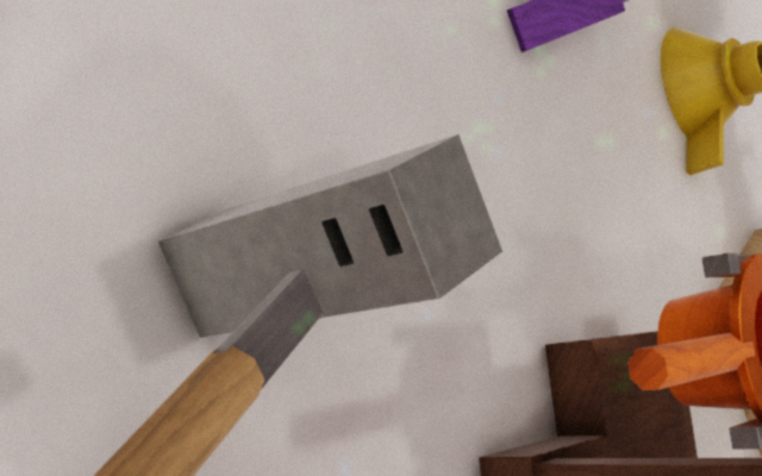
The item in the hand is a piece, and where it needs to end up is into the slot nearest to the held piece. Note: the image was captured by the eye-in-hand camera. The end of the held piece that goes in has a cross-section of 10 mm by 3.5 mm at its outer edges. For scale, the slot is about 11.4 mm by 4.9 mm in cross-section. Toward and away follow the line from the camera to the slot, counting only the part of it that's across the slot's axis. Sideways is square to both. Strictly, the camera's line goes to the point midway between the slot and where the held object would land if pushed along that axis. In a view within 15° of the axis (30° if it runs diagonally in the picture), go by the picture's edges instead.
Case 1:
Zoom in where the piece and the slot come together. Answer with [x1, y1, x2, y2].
[70, 66, 480, 476]
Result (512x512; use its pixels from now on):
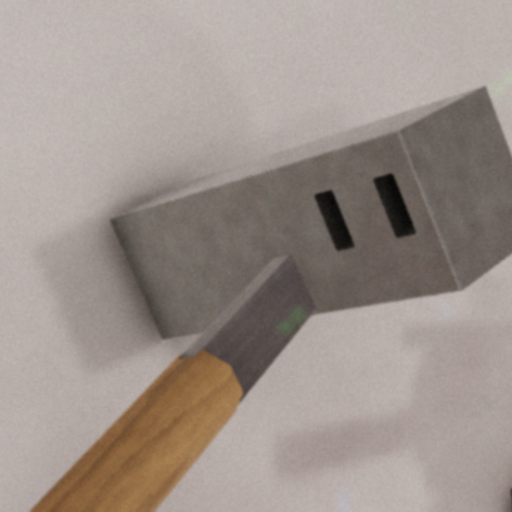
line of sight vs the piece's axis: 39°
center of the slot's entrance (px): (394, 206)
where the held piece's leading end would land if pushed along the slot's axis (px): (402, 217)
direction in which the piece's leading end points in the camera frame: [0.35, -0.42, 0.84]
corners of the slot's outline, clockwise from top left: (372, 178), (392, 172), (416, 233), (396, 238)
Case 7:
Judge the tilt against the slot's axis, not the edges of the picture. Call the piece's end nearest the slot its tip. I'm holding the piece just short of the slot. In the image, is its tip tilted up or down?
Up
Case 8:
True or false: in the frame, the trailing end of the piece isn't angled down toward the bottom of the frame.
False
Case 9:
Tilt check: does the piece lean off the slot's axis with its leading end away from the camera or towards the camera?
away
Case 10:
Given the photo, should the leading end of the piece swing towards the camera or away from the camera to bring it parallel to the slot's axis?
towards
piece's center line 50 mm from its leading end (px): (116, 486)
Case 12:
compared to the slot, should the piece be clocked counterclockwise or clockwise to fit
counterclockwise
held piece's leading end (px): (295, 283)
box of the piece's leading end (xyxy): [273, 253, 317, 312]
